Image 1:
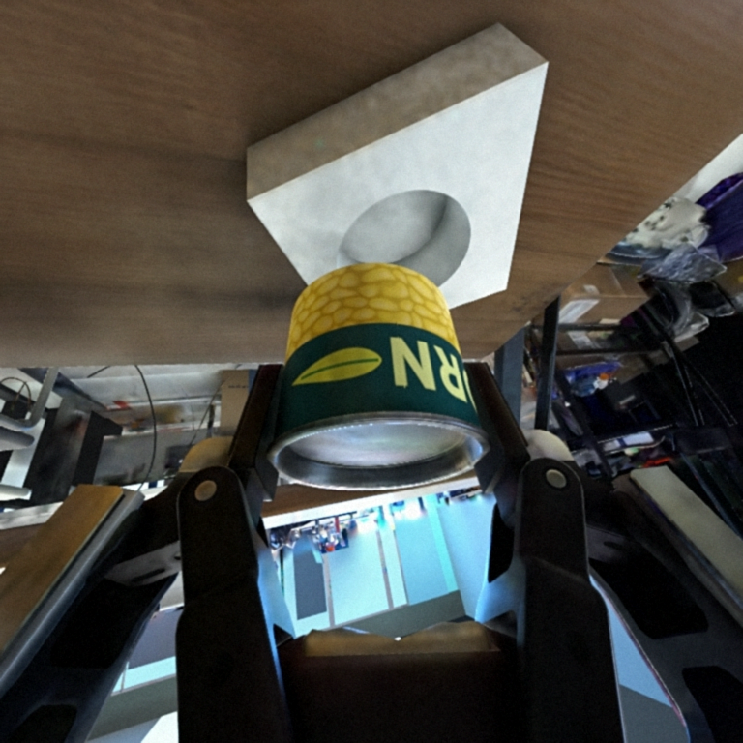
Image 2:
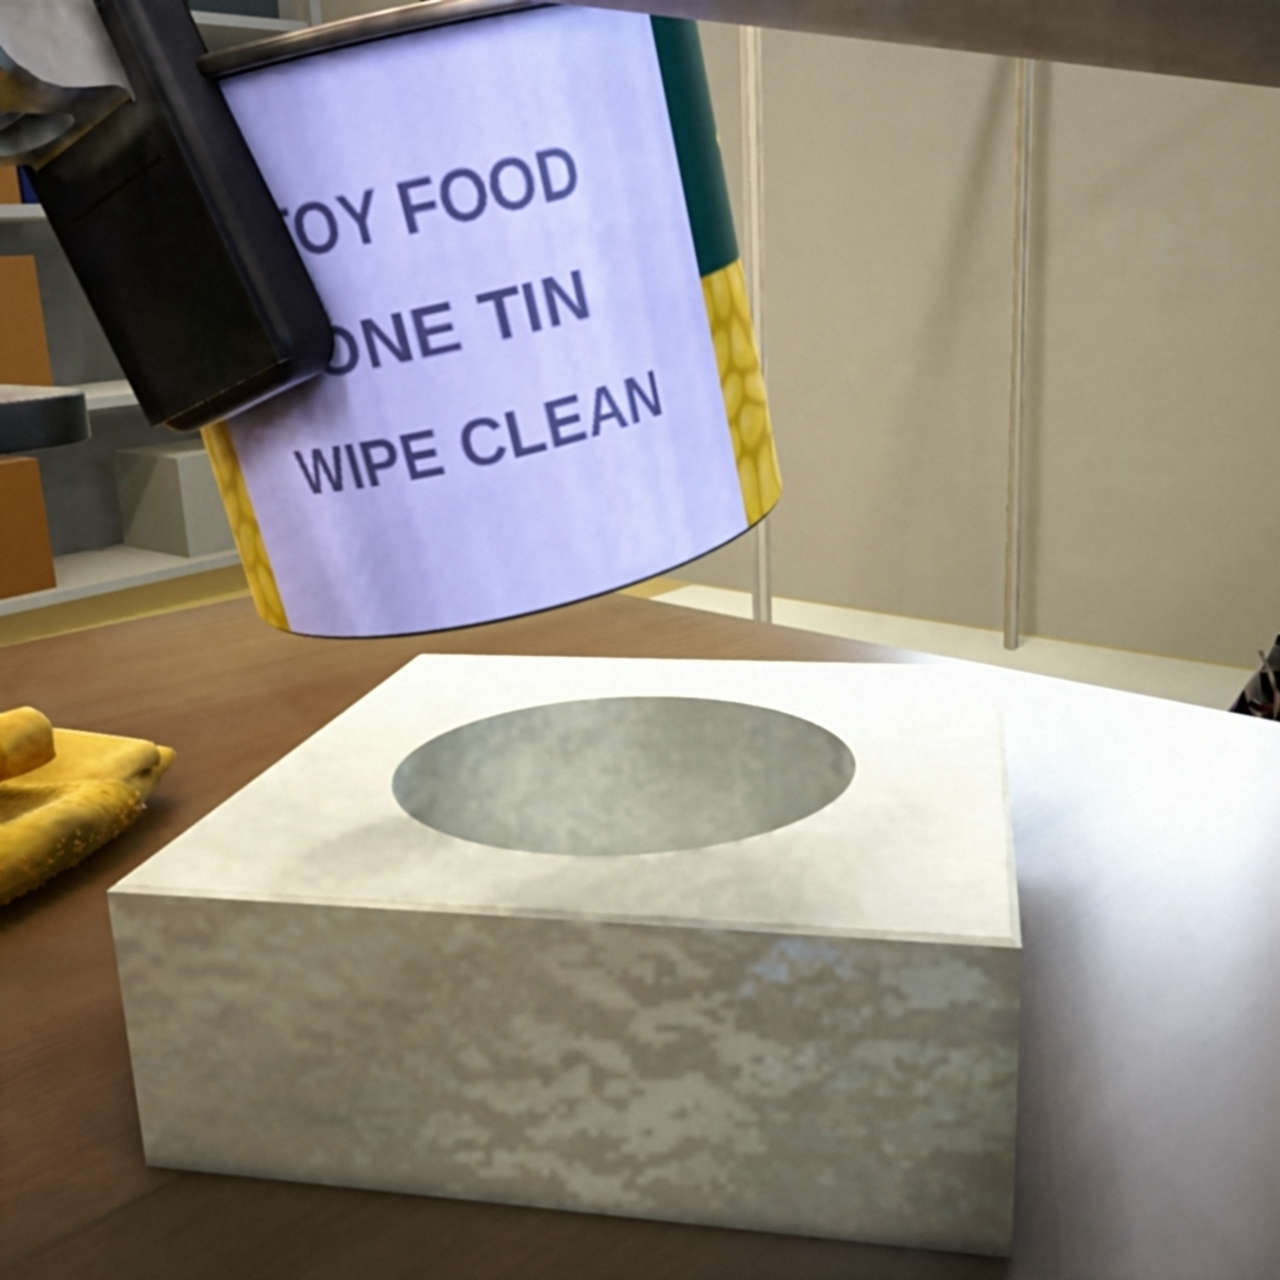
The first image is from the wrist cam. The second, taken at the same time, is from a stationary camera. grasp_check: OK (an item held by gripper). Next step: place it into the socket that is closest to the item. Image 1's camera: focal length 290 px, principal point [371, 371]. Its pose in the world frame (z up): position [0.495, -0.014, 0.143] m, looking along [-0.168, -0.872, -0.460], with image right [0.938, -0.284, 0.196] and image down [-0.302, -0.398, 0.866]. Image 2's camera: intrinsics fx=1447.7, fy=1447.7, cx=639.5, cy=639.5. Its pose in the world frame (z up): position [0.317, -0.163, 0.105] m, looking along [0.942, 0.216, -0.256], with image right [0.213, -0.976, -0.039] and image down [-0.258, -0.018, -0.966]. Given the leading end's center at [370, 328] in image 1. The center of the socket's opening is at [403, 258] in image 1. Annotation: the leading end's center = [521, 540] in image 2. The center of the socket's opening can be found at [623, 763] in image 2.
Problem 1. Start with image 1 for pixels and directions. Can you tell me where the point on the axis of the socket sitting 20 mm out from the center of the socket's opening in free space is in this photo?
[415, 290]
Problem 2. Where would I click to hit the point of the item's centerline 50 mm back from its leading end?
[377, 446]
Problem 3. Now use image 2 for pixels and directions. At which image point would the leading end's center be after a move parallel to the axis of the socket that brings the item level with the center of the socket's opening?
[538, 822]
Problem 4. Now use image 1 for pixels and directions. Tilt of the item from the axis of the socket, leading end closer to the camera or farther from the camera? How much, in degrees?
Farther, 8 deg
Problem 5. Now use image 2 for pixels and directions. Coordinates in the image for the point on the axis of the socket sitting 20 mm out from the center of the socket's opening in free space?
[617, 624]
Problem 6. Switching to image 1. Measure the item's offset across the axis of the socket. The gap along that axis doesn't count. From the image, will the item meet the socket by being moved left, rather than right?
No
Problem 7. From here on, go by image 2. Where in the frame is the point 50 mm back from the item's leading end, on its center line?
[412, 101]
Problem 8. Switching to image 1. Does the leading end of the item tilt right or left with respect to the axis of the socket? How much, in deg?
Right, 7 deg
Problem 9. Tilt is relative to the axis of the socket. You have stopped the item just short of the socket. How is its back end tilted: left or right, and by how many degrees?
Left, 7°
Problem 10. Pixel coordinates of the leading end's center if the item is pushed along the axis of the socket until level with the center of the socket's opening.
[355, 267]
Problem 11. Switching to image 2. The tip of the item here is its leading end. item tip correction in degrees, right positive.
-10
